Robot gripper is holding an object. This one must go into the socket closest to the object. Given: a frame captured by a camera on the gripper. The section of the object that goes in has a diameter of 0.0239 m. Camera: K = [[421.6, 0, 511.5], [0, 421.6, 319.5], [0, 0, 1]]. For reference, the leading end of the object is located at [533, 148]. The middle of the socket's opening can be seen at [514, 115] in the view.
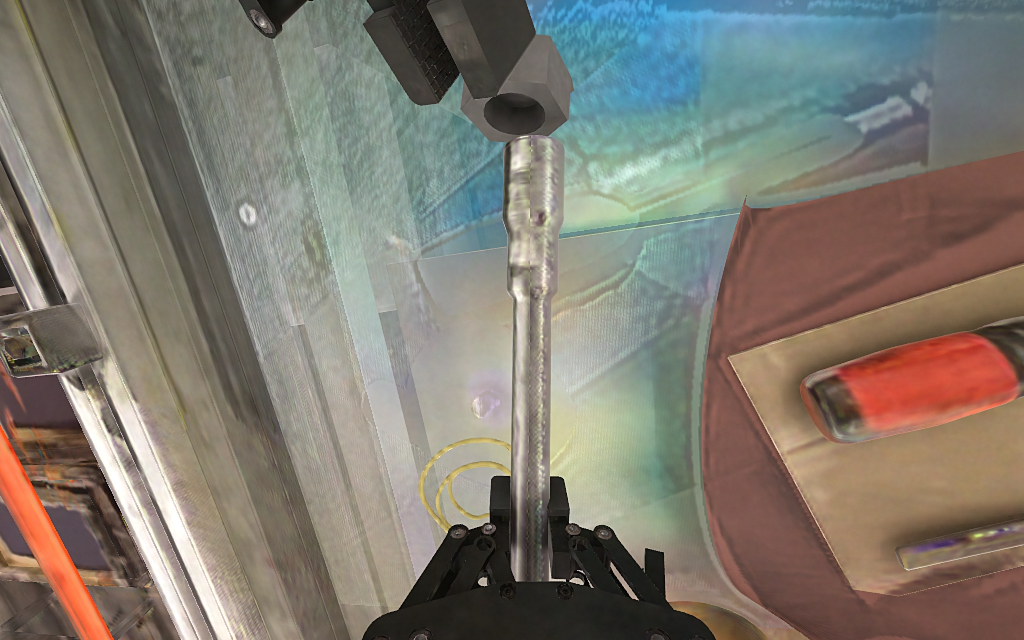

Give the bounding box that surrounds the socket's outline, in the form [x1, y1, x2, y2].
[483, 92, 545, 135]
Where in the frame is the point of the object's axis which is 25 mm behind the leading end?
[533, 211]
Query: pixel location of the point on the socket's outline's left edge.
[483, 112]
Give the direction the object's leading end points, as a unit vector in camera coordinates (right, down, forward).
[0.01, -1.00, 0.06]
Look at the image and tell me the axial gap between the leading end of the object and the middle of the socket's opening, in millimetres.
15.6
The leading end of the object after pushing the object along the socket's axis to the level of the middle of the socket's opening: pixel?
[536, 113]
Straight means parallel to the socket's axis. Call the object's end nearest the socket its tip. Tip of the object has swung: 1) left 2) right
1
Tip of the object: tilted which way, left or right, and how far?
4° to the left
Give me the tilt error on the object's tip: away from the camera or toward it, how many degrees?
Toward the camera, 8°
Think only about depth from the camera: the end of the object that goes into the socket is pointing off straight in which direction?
Toward the camera
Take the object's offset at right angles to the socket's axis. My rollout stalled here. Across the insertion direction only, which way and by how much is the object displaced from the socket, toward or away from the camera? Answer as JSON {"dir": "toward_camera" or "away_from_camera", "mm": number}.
{"dir": "toward_camera", "mm": 2.3}
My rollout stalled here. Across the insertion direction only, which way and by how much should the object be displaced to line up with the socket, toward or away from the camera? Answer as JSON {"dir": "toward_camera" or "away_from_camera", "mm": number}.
{"dir": "away_from_camera", "mm": 2.3}
